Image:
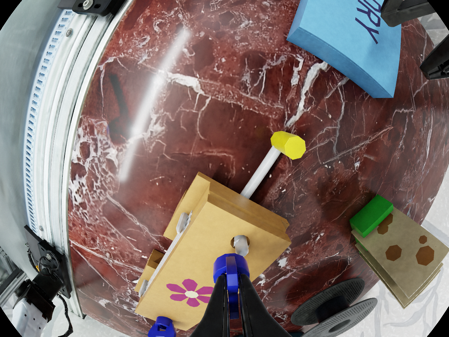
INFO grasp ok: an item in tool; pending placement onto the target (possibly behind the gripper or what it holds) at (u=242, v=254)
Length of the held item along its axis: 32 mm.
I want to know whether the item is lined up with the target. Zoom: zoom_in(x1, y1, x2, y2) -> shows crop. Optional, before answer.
zoom_in(180, 230, 280, 330)
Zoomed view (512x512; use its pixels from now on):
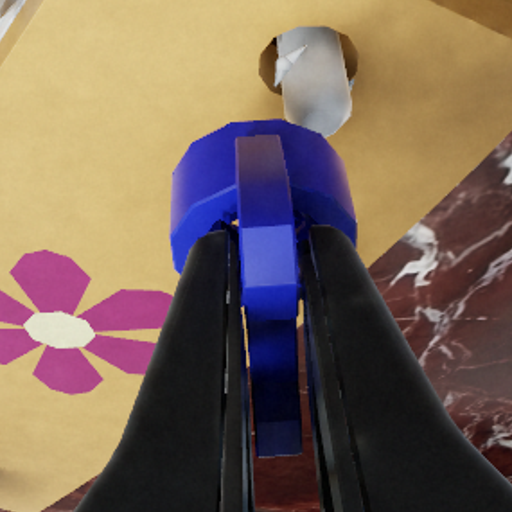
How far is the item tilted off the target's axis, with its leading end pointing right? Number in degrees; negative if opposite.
-1
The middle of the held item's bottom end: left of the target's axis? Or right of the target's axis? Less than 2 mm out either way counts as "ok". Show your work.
Leading end at [258, 182], target at [320, 125]
Gap along the axis ≈ 10.1 mm
Pushed straight on, it lands at [255, 128]
Its miss has a component of 65.1 px left
Scale that way ≈ 7.57 px/mm
Offset = 65.1 / 7.57 = 8.6 mm
=> left
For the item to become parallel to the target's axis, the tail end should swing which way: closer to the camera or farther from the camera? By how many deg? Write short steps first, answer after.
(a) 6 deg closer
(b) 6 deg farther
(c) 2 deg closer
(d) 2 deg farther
Leading end at [258, 182]
30 mm back along its center line: [274, 367]
If it were straight, that would be at [272, 384]
The difference has a component of 15.3 px closer to the camera
At about 4.69 px/mm, that's 15.3 / 4.69 = 3.3 mm
Its tail end leans asin(3.3 / 30) = 6° that way, so its leading end points farther from the camera
=> b
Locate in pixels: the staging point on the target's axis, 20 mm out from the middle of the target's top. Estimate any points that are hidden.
[337, 237]
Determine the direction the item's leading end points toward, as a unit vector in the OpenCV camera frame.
[-0.02, -0.18, 0.98]
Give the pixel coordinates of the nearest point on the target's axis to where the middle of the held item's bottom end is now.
[328, 179]
